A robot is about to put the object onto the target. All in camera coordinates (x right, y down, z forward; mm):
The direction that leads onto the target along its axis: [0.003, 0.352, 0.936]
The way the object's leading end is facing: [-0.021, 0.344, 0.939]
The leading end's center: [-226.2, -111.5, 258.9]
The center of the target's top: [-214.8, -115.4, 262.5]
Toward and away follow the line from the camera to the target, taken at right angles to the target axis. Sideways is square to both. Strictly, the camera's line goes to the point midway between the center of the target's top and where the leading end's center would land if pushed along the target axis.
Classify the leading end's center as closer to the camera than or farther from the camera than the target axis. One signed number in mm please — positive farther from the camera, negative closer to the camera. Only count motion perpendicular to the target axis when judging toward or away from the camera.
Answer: 5

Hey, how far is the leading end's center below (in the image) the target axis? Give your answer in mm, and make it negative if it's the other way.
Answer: 11

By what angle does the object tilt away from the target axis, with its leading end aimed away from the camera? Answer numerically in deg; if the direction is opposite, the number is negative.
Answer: 1.4
